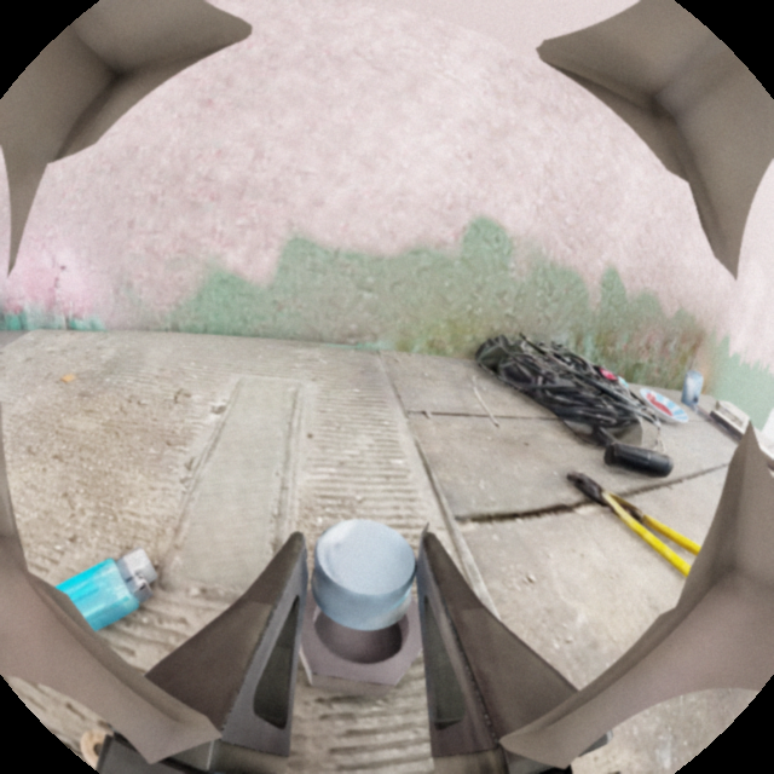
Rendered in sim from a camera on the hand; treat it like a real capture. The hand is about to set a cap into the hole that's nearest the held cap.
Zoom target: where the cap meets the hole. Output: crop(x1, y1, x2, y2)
crop(250, 510, 460, 720)
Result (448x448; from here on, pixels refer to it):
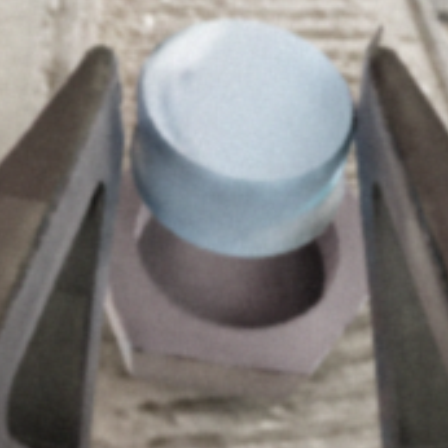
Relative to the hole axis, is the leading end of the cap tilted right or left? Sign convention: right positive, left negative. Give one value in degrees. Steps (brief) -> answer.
Leading end at (237, 165)
20 mm back along its center line: (257, 95)
If it were straight, that would be at (254, 97)
The difference has a component of 1.7 px right
At about 7.28 px/mm, that's 1.7 / 7.28 = 0.2 mm
Its tail end leans asin(0.2 / 20) = 1° that way, so its leading end points left
Answer: -1
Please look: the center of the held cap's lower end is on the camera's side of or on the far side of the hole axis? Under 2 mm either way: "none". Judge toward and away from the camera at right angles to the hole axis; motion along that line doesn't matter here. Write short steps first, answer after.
Leading end at (237, 165), hole at (238, 239)
Gap along the axis ≈ 19.4 mm
Pushed straight in, it lands at (224, 215)
Its miss has a component of 20.1 px away from the camera
Scale that way ≈ 4.78 px/mm
Offset = 20.1 / 4.78 = 4.2 mm
Answer: far side
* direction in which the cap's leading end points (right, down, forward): [-0.19, 0.90, 0.40]
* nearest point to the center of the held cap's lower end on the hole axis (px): (253, 192)
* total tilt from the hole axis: 1°
